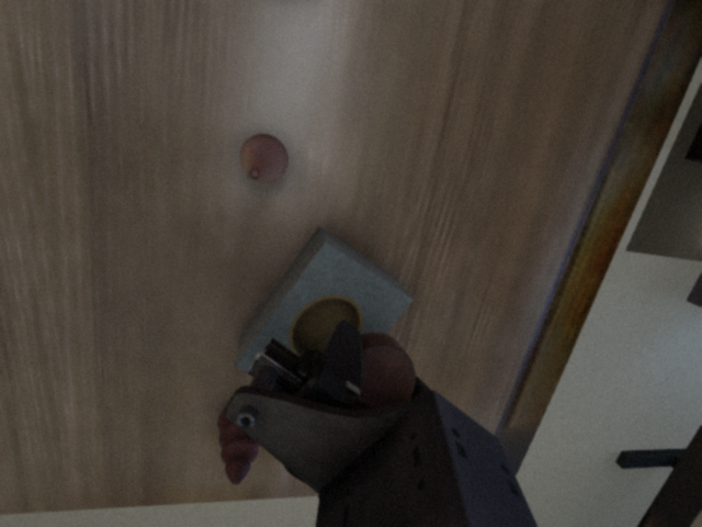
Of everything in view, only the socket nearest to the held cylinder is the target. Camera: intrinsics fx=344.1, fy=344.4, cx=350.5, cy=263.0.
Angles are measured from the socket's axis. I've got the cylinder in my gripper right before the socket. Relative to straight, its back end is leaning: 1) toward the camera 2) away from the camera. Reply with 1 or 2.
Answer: 1
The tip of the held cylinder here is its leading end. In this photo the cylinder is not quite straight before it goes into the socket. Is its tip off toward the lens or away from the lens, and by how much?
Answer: Away from the lens, 14°
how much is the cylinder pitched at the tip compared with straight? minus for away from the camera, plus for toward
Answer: -14°
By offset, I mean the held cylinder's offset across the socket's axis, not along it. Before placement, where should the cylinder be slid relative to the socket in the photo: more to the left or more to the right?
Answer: It should be slid more to the left.
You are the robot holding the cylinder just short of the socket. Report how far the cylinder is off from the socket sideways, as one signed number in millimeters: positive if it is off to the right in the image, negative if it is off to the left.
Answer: +14.1 mm
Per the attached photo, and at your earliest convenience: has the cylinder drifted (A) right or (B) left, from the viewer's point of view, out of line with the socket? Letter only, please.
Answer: A
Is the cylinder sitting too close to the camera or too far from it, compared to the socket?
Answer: Too far
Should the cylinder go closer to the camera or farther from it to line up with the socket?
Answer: Closer
